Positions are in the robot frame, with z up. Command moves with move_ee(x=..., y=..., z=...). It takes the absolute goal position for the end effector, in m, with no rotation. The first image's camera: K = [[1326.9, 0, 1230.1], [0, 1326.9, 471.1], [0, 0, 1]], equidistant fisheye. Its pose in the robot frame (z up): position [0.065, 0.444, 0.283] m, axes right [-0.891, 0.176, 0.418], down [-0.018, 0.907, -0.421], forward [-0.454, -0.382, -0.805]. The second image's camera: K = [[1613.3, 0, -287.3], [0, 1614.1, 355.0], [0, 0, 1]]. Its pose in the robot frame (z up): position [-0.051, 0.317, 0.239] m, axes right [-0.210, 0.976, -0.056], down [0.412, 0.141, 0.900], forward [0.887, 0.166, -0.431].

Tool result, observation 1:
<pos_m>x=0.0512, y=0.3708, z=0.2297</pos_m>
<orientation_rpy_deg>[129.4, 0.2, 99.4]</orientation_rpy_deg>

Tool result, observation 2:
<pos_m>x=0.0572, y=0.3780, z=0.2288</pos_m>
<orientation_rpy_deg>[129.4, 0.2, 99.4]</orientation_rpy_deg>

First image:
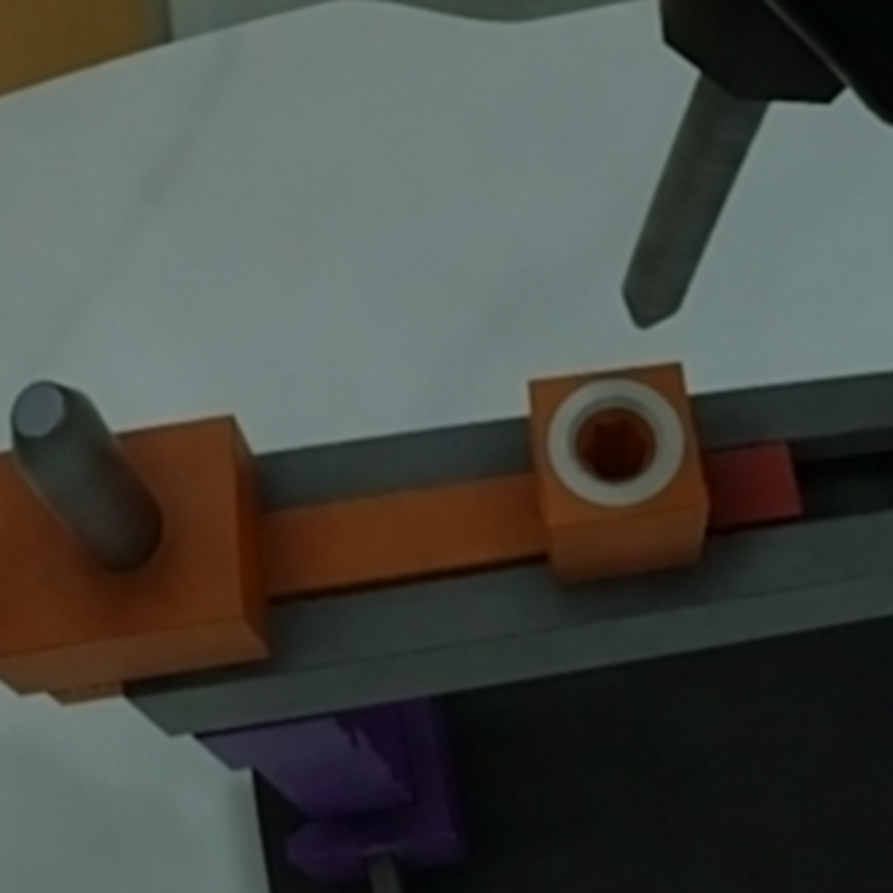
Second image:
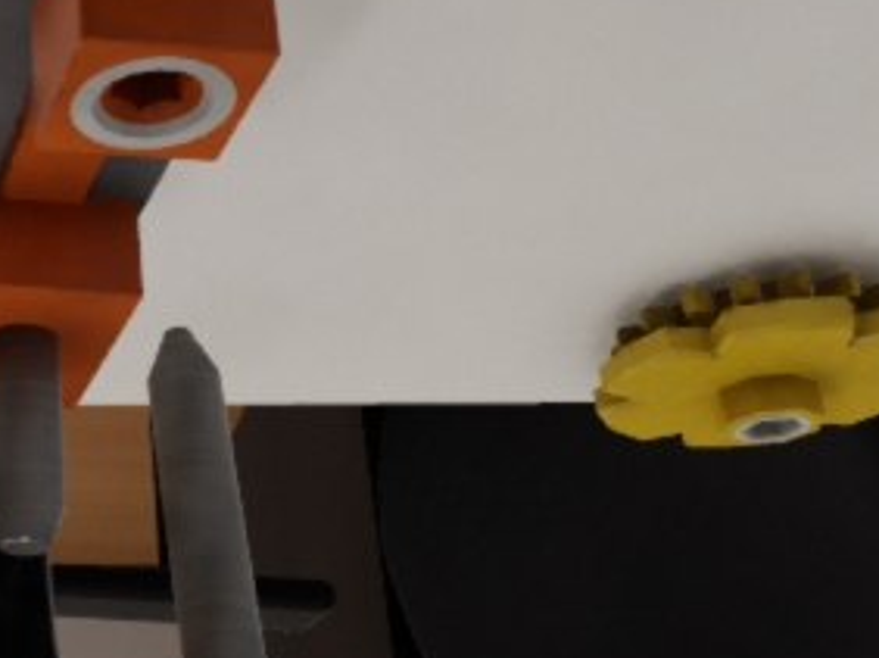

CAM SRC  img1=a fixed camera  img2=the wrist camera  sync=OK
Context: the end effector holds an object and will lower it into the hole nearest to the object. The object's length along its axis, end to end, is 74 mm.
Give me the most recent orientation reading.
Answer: [129.4, 0.2, 99.4]
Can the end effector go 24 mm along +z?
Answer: move_ee(x=0.0572, y=0.3780, z=0.2528)
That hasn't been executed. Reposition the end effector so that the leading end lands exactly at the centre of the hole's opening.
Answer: move_ee(x=0.0591, y=0.3783, z=0.2042)
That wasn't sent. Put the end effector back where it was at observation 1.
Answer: move_ee(x=0.0512, y=0.3708, z=0.2297)
